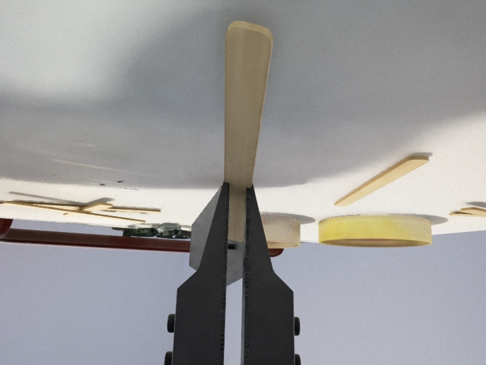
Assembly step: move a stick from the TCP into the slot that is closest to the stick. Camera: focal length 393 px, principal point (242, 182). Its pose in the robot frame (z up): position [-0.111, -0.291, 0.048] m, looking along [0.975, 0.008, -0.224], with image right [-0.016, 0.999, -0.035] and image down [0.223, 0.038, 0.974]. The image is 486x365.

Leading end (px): (233, 238)
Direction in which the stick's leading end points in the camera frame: [-0.05, 0.46, 0.89]
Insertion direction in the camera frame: [-0.04, 0.22, 0.97]
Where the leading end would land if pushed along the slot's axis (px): (232, 242)
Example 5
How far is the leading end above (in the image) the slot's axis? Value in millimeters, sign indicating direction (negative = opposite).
2
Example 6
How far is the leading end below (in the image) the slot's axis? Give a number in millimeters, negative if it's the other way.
-2
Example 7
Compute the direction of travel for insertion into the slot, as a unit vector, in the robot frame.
[1.00, -0.02, 0.00]
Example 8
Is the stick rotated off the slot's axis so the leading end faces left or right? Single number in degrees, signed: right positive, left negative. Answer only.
0
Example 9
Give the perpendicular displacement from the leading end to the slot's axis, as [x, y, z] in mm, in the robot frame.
[-0.1, -3.6, 1.9]
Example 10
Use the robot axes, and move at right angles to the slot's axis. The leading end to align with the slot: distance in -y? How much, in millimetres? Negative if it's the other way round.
4
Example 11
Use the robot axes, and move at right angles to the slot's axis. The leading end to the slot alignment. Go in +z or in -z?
+z
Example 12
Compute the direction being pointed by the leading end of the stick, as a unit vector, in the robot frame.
[0.97, -0.02, 0.25]
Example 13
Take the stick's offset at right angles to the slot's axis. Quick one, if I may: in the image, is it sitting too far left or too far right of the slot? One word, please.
right
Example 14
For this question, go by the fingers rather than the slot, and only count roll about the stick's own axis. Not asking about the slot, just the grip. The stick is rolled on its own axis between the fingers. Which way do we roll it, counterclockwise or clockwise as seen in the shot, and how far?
Counterclockwise, 15°
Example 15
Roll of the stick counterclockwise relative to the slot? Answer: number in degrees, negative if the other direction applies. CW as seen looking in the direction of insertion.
-14
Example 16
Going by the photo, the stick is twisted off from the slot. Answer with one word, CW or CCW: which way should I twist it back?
CCW
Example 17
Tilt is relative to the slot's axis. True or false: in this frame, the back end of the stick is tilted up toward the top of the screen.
True
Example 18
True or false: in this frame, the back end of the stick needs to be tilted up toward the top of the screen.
False
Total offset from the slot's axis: 4 mm
